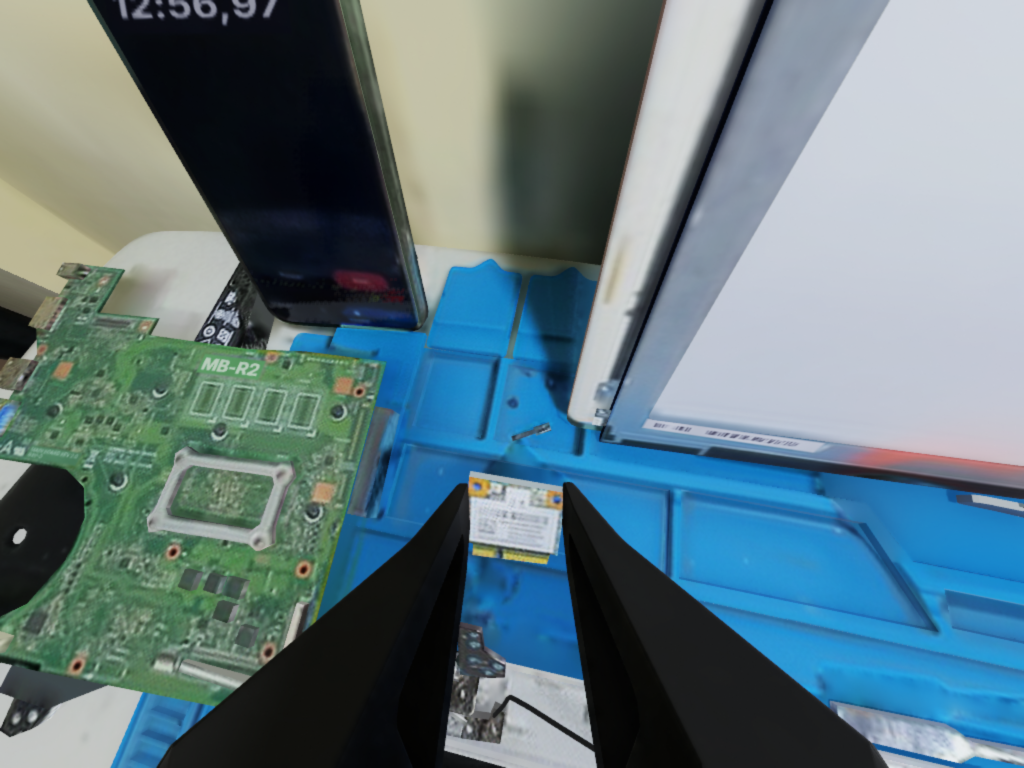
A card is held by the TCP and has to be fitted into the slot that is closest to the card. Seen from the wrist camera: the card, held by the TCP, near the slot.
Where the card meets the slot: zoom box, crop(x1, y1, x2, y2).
crop(250, 158, 860, 768)
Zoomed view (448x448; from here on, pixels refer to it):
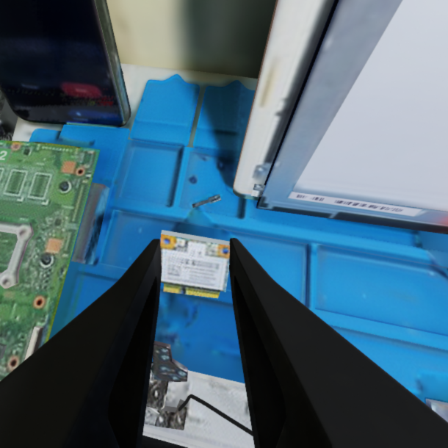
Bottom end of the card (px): [193, 262]
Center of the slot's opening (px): [201, 253]
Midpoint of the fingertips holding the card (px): [195, 249]
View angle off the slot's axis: 2.8°

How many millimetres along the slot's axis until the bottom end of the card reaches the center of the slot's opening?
Hard to tell from nearly end-on: about 17 to 32 mm. A side view would settle it.
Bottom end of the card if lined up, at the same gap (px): [199, 253]
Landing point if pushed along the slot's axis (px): [196, 261]

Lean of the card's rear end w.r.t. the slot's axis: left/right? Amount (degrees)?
Unclear from this view: somewhere between 17.0° left and 20.0° right. I'd look again from closer, or from another side.

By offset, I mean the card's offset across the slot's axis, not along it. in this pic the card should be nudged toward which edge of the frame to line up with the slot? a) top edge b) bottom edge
a

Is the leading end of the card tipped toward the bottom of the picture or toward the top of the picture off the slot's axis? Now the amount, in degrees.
Hard to tell from this view: somewhere between 59.0° up and 24.0° up. A closer look or another angle would help.
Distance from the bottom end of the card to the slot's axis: 5 mm
